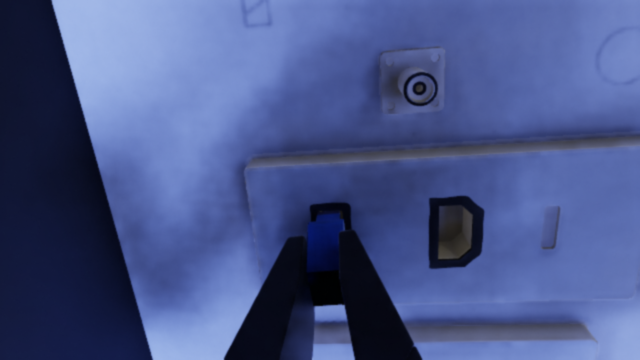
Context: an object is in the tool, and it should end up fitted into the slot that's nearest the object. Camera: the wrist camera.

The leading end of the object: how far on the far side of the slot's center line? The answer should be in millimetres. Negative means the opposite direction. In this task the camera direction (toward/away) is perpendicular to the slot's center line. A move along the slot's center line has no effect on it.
-1.9
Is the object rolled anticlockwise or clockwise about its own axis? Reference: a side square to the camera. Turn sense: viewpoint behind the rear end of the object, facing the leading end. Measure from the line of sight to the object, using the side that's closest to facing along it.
anticlockwise
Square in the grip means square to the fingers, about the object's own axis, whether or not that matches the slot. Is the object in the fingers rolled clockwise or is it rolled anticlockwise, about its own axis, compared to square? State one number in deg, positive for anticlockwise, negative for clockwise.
-1
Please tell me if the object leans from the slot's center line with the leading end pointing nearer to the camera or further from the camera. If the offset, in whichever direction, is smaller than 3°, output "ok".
ok
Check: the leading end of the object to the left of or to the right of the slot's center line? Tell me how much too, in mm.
0.0 mm
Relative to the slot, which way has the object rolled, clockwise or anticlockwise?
anticlockwise
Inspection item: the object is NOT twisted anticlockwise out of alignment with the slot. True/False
False
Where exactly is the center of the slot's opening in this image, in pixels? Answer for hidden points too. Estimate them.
(332, 239)
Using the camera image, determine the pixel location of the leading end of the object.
(332, 239)
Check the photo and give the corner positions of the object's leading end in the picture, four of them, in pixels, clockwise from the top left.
(317, 212), (339, 209), (347, 264), (325, 266)
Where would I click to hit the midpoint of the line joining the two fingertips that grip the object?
(321, 245)
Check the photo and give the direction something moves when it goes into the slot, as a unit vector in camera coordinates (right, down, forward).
[0.07, -0.35, 0.93]
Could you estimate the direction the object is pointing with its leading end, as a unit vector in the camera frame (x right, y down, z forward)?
[0.07, -0.33, 0.94]
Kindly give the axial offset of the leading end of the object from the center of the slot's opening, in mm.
3.2
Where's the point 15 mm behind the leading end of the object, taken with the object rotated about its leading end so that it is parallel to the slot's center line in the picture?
(330, 266)
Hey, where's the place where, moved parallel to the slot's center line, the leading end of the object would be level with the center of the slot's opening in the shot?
(333, 234)
